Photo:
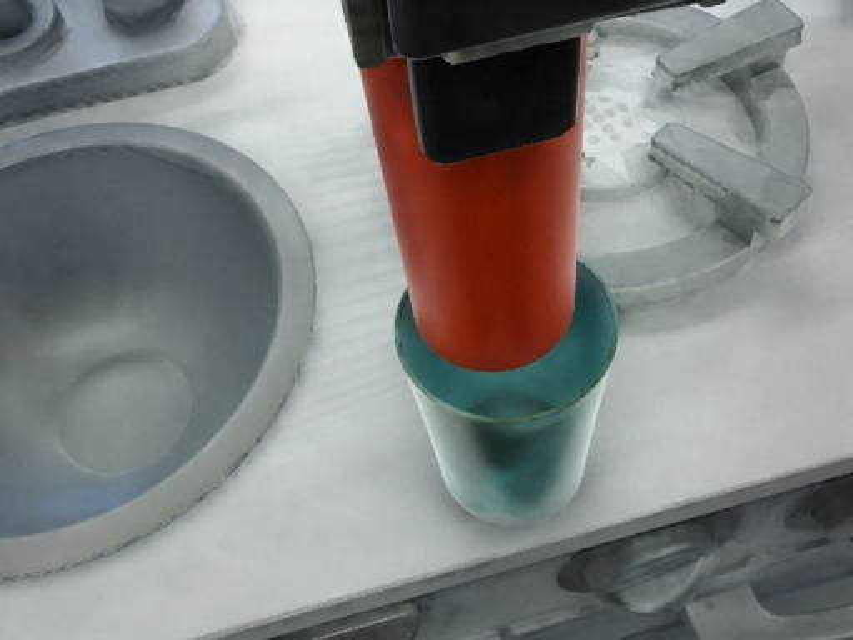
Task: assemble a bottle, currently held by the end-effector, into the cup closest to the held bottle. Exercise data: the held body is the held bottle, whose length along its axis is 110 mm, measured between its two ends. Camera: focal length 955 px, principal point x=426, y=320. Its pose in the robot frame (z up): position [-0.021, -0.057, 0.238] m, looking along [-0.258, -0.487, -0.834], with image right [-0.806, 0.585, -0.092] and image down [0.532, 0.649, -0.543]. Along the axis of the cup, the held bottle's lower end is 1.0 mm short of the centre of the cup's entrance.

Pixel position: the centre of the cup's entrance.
x=505, y=322

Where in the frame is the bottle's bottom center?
x=493, y=305

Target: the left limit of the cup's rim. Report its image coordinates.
x=399, y=327

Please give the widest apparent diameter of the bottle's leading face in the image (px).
160 px

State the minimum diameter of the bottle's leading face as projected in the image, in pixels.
132 px

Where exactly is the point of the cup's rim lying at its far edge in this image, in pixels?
x=500, y=238

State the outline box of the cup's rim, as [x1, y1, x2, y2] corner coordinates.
[399, 238, 612, 418]

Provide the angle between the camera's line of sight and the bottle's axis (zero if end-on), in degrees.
33.8°

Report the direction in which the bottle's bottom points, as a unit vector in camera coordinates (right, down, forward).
[0.10, 0.54, 0.83]

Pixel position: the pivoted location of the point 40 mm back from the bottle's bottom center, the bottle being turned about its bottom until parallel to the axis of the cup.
x=485, y=180

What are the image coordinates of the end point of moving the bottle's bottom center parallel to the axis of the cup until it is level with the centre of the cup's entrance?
x=493, y=307

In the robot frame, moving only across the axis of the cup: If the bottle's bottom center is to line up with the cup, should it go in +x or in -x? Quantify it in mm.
+x, 0.4 mm

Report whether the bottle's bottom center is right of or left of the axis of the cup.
Left

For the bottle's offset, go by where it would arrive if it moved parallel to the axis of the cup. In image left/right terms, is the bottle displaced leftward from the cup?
Yes

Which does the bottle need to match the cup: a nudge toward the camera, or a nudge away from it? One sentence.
It needs a nudge toward the camera.

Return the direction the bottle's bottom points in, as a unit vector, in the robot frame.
[-0.01, 0.01, -1.00]

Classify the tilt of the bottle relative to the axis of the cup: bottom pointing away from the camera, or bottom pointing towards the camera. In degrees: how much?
Away, 0.1°

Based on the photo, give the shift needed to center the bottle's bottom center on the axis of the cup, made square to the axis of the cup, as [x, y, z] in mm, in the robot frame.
[0.4, 4.5, 0.0]

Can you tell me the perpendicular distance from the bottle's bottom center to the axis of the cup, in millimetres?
4.5 mm
